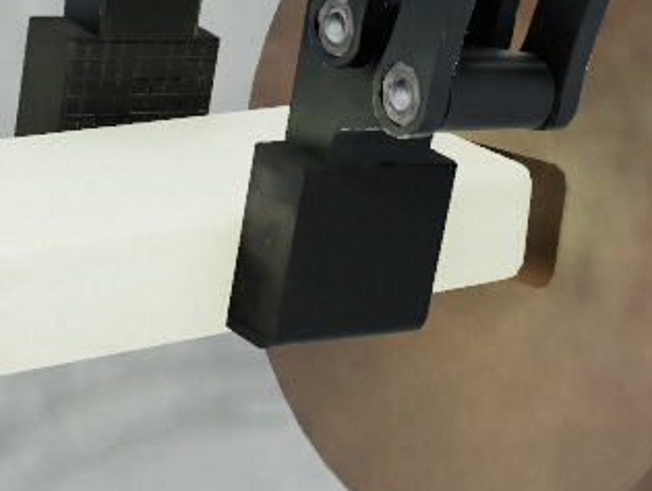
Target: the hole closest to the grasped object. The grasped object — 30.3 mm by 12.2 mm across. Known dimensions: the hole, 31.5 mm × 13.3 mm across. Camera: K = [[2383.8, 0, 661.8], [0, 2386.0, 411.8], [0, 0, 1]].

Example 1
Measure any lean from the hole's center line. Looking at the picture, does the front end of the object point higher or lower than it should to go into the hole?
higher
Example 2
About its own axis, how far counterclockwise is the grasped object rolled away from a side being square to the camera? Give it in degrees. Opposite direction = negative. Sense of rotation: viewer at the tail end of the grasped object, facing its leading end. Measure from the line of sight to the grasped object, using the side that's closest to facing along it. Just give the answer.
-22.1
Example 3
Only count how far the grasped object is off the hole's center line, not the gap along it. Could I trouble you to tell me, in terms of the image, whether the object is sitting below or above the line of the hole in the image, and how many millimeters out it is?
Above, 1.9 mm
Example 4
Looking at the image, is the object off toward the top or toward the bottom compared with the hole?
It's off toward the top of the image.
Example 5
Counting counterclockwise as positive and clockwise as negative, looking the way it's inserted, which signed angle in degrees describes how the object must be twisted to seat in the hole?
5.1°
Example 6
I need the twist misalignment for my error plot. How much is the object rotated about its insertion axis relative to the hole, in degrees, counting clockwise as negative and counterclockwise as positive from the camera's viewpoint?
-5.1°
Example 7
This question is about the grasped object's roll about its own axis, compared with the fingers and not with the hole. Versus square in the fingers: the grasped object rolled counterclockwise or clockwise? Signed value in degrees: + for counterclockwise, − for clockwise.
3.4
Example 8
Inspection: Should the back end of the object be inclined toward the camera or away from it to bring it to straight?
The back end should be inclined 3.8° toward the camera.
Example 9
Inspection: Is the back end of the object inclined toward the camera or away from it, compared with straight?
The back end is inclined 3.8° away from the camera.
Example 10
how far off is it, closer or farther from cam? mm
closer, 2.6 mm
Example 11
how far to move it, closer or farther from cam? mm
farther, 2.6 mm
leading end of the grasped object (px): (450, 182)
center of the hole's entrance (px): (458, 200)
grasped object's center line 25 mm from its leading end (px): (257, 212)
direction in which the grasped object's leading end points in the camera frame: [0.71, -0.18, 0.68]
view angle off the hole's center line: 46.8°
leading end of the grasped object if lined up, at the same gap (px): (434, 200)
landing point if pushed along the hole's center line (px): (475, 183)
